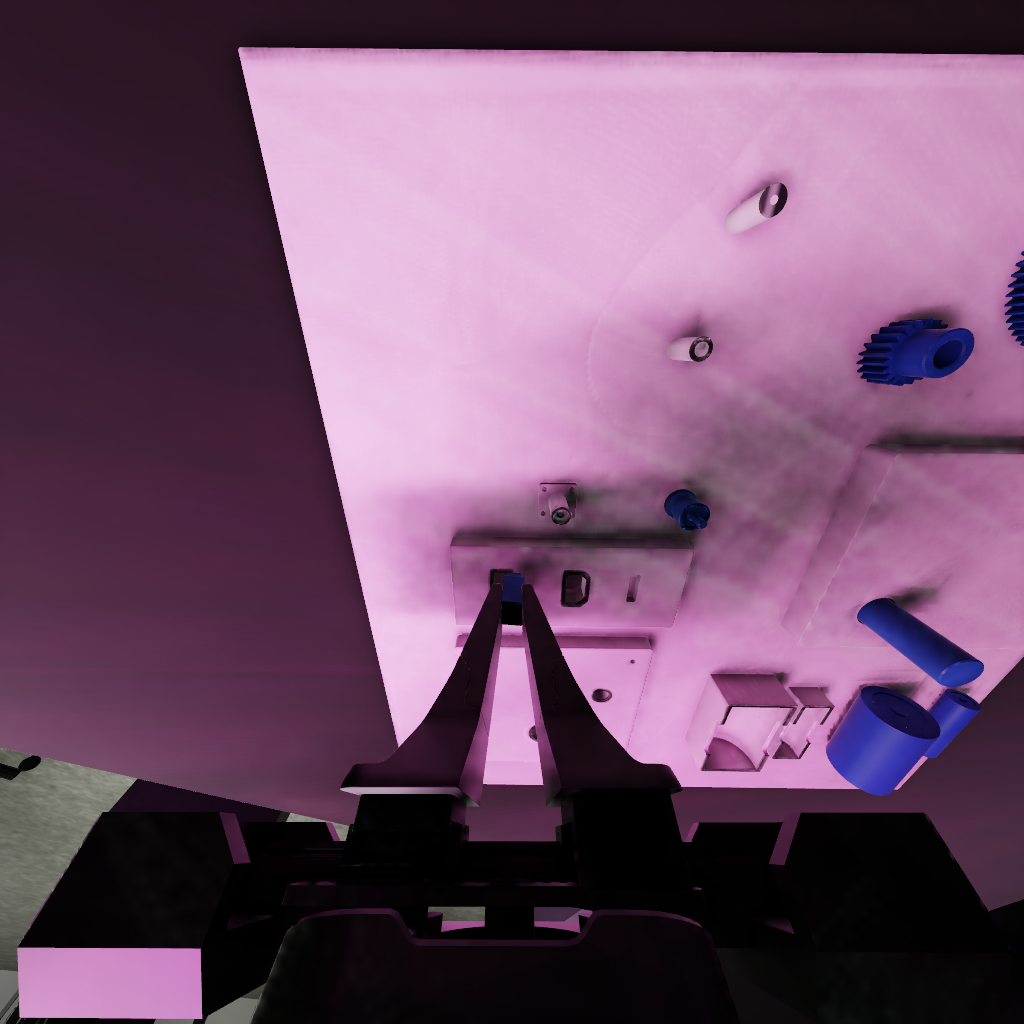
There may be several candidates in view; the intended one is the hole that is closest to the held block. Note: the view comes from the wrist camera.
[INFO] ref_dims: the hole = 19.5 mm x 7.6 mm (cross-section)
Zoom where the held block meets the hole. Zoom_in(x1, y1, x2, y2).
zoom_in(430, 500, 590, 660)
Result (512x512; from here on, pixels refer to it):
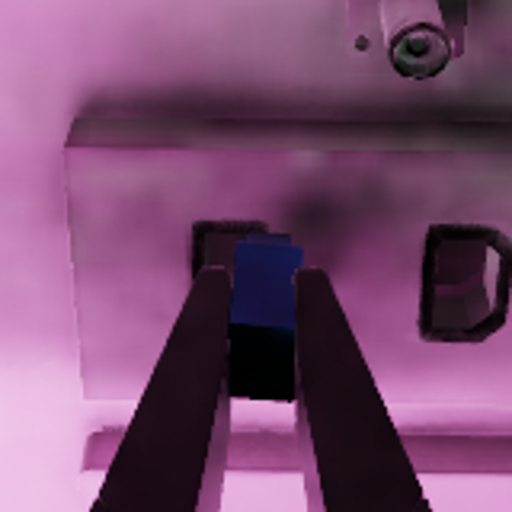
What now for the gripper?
Tilt the held block's back end 20.1 deg to the far side, pivoting on its leading end. Roll it 3.8 deg counterclockwise, as seen from its back end. Shift the held block 5.5 mm left and 3.9 mm to the far side. Then slide it straight in.
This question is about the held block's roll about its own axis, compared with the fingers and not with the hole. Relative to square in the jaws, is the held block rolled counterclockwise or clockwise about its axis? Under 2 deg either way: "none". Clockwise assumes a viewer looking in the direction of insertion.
Clockwise
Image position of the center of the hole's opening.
x=229, y=282
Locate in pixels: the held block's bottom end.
x=264, y=292
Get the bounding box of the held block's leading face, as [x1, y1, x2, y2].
[238, 230, 291, 353]
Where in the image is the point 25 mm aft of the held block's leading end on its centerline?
x=262, y=358
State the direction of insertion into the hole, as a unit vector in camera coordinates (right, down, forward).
[0.01, -0.44, 0.90]
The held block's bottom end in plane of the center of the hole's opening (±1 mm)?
No
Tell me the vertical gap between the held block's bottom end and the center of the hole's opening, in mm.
6.8 mm
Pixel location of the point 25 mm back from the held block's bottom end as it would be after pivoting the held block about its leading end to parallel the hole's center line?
x=263, y=418
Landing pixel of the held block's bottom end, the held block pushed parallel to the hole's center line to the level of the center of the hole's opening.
x=265, y=263
